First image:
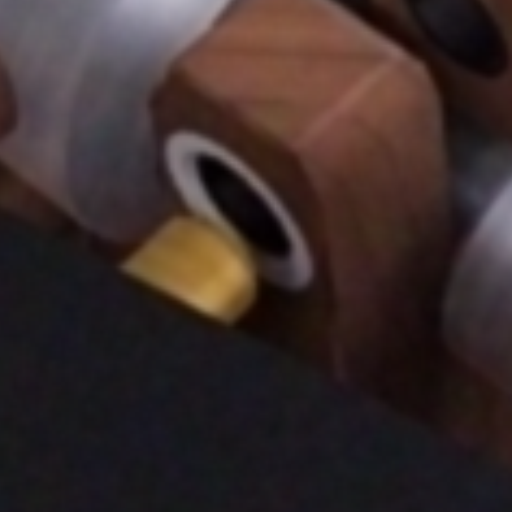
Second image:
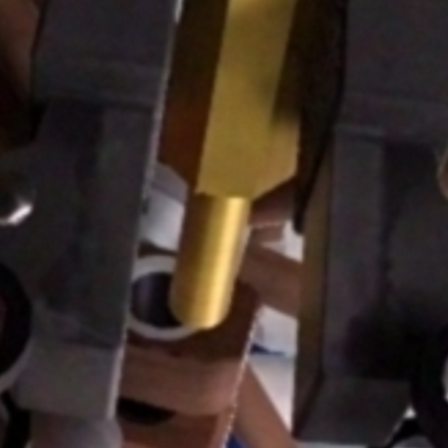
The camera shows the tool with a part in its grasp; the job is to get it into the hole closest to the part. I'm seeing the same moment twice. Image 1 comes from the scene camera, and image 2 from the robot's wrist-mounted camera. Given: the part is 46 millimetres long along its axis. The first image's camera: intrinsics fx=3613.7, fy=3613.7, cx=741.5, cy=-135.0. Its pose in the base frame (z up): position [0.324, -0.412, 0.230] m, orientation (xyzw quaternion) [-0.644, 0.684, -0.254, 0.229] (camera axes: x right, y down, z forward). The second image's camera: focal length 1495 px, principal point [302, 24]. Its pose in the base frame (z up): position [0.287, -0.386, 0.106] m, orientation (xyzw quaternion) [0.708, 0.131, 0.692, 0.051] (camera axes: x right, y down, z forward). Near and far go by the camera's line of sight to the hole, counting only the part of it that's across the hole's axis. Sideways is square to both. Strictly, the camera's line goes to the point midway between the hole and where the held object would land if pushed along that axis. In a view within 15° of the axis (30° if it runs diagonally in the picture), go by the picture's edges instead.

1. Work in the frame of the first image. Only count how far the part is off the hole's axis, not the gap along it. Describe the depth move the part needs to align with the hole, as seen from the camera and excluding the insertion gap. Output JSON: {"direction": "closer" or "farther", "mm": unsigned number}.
{"direction": "farther", "mm": 4.4}
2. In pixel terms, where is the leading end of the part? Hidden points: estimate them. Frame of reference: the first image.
[226, 247]
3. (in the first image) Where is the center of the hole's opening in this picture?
[240, 209]
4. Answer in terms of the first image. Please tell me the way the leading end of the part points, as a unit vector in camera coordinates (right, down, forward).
[0.62, -0.60, 0.51]
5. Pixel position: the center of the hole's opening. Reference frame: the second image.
[162, 297]
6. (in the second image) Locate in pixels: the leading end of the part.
[197, 309]
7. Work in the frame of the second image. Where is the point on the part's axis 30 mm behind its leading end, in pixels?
[246, 51]
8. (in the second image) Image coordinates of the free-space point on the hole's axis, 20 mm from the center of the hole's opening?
[184, 134]
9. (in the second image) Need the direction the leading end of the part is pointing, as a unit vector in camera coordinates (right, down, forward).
[-0.16, 0.73, 0.67]
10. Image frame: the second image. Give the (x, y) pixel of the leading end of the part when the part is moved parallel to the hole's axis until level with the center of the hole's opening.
[193, 333]
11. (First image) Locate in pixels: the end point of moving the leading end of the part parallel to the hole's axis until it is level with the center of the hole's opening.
[277, 200]
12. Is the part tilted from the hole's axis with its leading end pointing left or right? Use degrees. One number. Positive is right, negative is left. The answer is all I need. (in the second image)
-1
